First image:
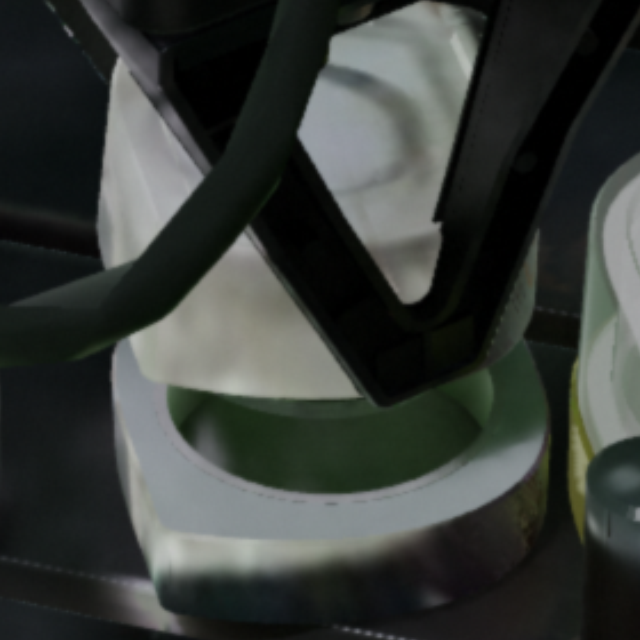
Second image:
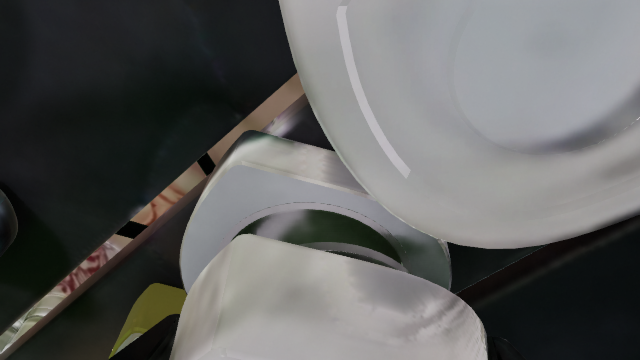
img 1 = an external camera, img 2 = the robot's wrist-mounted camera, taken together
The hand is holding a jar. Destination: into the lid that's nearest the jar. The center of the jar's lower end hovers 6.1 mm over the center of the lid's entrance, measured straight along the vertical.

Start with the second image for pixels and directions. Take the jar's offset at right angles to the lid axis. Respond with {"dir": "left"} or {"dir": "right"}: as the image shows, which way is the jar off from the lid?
{"dir": "right"}
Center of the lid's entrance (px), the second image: (312, 282)
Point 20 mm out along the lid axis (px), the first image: (329, 251)
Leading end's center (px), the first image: (309, 328)
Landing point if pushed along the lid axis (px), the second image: (334, 283)
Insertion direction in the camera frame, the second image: [0.08, -0.57, 0.82]
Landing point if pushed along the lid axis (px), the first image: (309, 370)
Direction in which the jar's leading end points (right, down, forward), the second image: [0.08, -0.63, 0.77]
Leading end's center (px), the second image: (332, 305)
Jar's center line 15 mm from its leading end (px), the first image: (317, 221)
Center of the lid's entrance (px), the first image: (329, 390)

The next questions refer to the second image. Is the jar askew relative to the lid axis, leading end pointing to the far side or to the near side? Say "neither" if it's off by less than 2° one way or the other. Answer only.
Near side

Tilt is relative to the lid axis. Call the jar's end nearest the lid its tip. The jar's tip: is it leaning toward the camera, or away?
toward
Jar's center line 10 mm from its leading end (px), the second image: (329, 350)
